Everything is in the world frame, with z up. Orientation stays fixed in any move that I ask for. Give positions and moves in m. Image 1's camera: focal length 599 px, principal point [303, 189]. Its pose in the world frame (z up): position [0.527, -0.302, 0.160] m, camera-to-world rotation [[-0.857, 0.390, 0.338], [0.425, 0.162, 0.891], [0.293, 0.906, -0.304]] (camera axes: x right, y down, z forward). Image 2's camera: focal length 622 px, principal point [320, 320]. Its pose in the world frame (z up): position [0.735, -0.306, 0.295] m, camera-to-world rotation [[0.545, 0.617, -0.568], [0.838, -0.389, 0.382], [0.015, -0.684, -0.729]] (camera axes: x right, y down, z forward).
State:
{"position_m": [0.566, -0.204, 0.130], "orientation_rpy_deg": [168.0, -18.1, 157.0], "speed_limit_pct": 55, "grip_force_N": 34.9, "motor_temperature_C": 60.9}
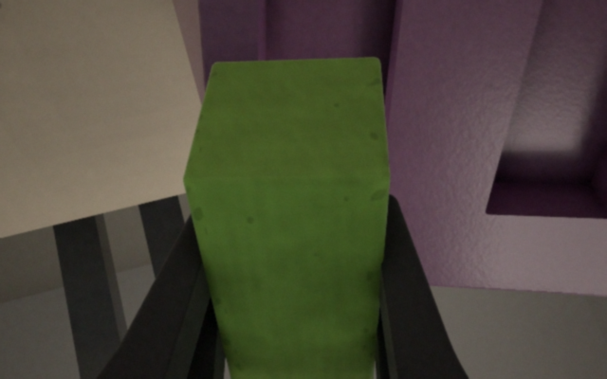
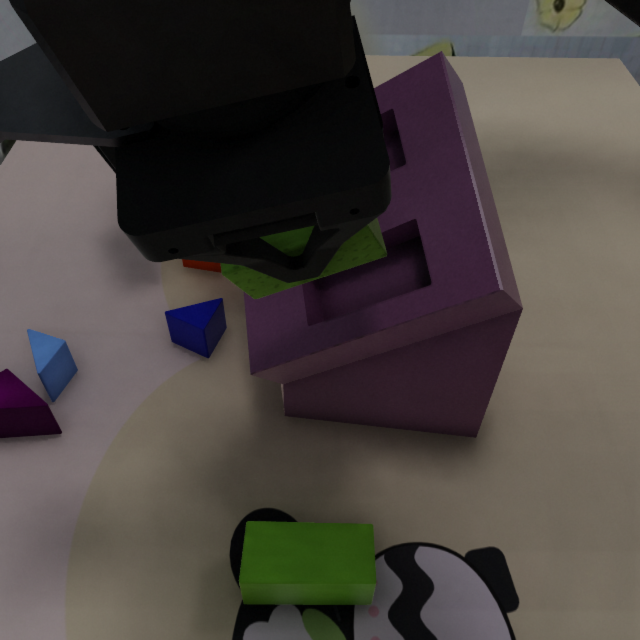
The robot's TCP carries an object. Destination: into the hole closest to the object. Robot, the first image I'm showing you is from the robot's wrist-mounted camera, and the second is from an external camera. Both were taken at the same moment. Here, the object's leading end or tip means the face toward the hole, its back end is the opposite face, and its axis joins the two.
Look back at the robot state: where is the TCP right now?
[0.566, -0.204, 0.130]
